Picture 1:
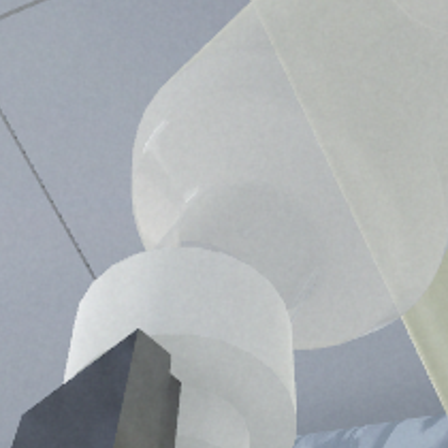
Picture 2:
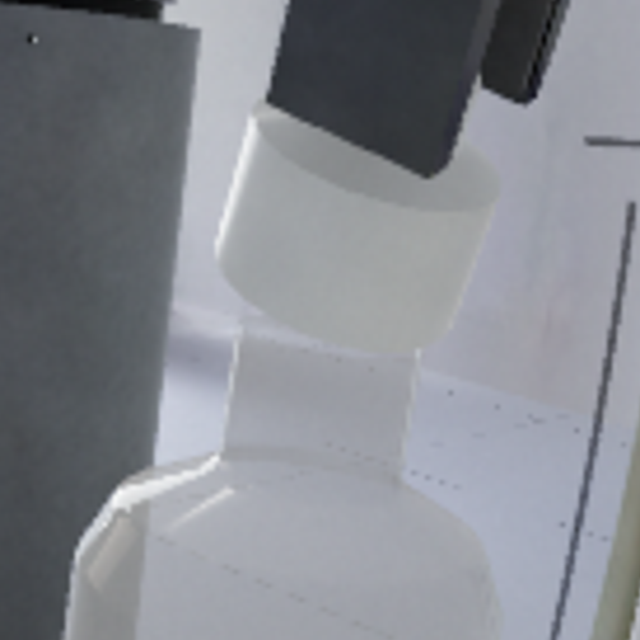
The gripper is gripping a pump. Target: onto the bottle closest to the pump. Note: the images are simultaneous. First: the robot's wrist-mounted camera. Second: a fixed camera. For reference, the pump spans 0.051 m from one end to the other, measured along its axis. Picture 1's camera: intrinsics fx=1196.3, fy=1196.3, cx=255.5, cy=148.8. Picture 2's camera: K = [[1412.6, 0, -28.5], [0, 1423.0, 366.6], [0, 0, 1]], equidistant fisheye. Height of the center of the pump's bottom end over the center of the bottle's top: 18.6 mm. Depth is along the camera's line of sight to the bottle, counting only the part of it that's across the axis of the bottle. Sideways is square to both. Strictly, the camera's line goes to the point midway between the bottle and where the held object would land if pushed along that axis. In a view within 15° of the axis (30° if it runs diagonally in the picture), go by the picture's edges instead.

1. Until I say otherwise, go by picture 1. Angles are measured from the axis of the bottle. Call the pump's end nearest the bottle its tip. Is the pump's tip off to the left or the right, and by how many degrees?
The left, 18.6°

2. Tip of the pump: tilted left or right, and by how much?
Left by 18.6°
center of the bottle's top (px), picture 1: (248, 250)
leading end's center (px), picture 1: (183, 333)
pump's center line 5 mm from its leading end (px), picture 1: (180, 362)
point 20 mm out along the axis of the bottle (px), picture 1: (184, 341)
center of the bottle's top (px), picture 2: (310, 465)
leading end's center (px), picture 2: (335, 283)
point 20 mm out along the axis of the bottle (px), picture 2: (339, 270)
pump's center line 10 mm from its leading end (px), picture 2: (360, 193)
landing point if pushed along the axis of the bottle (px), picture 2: (307, 463)
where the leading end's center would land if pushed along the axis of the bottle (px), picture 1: (243, 249)
